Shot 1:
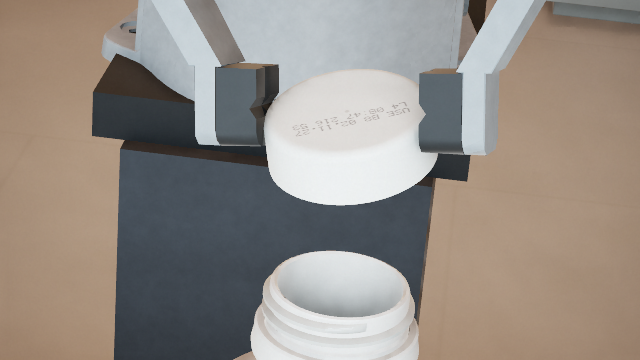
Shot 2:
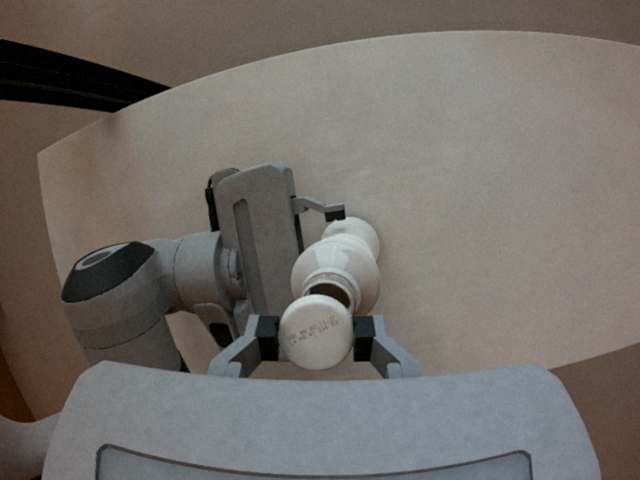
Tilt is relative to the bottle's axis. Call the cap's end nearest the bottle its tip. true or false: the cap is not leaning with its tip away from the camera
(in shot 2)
false
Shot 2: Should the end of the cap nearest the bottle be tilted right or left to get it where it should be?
right
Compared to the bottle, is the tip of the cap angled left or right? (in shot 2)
Left.
